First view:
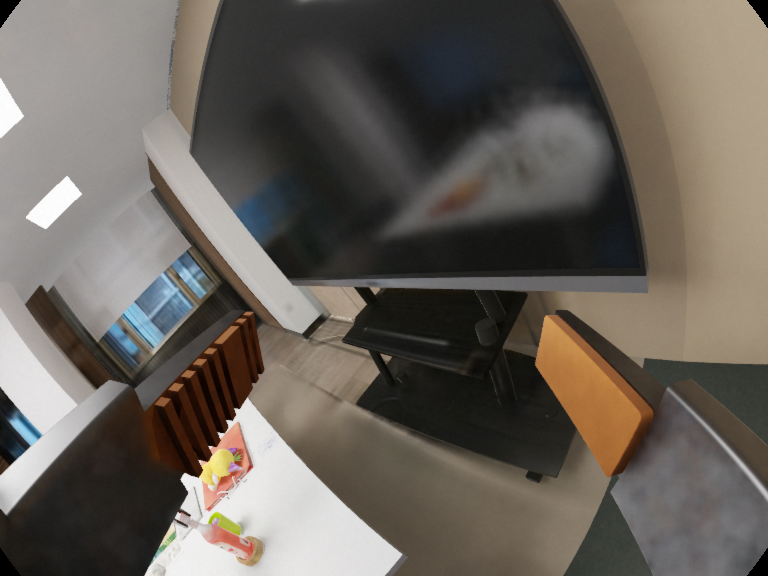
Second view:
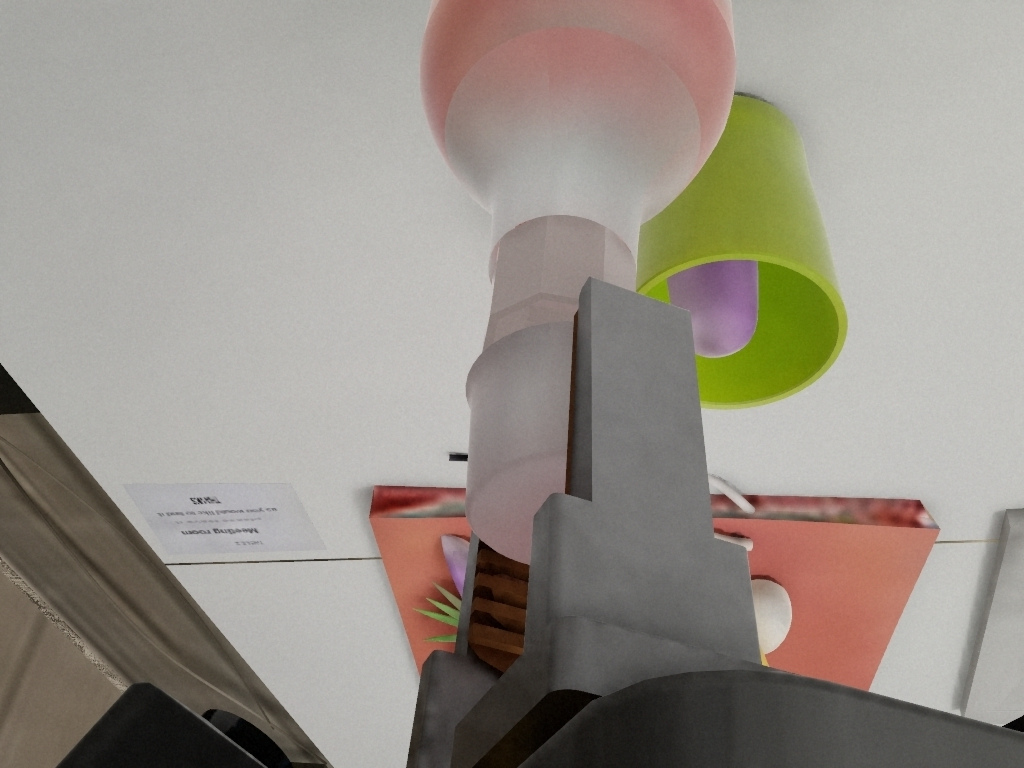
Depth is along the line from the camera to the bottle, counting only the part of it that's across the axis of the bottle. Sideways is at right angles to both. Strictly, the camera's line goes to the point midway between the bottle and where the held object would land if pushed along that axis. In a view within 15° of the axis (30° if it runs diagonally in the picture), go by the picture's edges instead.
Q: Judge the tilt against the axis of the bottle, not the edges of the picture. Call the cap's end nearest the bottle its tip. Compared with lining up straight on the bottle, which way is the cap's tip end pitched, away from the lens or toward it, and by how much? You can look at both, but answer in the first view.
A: Toward the lens, 3°
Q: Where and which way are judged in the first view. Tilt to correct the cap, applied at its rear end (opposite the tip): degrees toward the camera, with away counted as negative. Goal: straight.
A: 3°
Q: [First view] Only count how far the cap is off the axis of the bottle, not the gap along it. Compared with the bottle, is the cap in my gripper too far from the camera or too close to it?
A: It's too far from the camera.
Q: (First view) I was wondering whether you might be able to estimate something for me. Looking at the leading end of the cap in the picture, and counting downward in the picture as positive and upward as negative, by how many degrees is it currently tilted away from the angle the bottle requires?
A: -2°
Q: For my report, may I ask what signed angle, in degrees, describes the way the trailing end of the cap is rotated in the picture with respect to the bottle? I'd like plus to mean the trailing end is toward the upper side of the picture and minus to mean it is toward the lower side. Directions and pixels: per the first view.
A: -2°
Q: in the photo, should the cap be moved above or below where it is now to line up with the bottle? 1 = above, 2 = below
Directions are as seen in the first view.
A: 1
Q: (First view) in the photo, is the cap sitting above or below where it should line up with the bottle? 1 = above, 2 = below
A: 2
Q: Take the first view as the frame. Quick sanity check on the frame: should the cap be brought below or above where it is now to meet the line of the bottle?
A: Above
